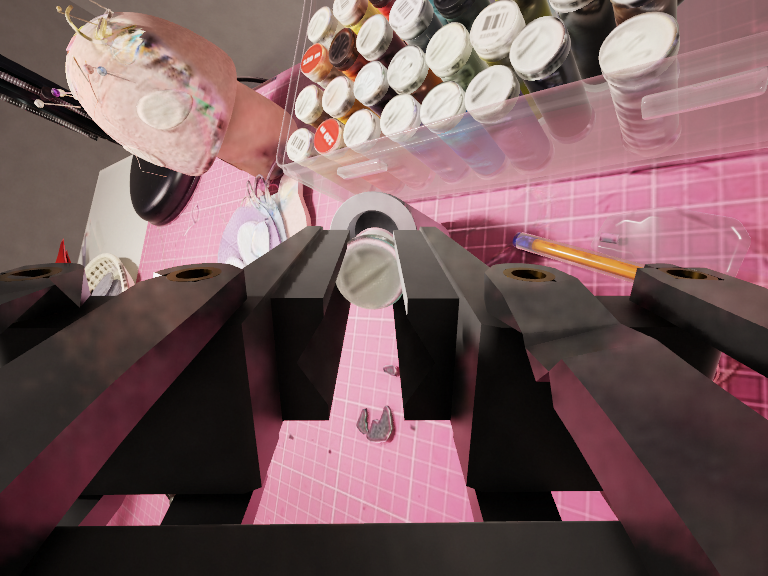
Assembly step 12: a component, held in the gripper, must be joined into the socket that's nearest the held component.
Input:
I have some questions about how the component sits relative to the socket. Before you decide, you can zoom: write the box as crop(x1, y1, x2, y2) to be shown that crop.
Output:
crop(310, 170, 470, 330)
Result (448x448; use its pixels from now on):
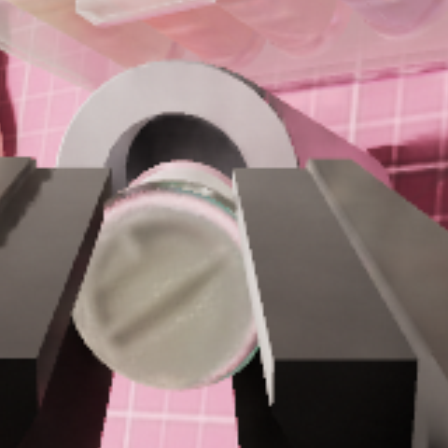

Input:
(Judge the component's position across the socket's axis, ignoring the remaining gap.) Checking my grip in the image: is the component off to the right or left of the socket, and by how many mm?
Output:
Right, 1.5 mm

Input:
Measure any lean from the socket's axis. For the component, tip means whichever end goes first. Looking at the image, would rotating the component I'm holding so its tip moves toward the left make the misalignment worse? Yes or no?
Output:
Yes

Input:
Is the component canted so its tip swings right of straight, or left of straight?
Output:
Left

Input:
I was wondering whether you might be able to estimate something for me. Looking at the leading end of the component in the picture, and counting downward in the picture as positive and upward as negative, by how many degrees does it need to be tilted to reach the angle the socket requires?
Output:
-4°

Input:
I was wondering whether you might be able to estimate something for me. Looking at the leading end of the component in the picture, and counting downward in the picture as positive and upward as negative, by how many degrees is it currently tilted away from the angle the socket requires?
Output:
+4°

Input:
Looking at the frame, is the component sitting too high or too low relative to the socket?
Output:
Too low

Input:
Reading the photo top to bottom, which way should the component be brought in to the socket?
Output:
Toward the top

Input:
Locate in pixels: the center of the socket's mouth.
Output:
x=176, y=188

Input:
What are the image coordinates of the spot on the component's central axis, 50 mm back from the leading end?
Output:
x=167, y=267

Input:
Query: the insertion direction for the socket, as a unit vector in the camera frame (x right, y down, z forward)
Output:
[0.07, -0.23, 0.97]

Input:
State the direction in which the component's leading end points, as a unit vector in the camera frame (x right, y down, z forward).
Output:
[0.01, -0.16, 0.99]

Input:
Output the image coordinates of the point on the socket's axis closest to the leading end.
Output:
x=174, y=190

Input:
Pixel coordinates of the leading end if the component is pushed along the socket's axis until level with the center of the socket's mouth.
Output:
x=187, y=227

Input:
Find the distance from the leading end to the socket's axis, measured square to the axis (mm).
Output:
5.9 mm
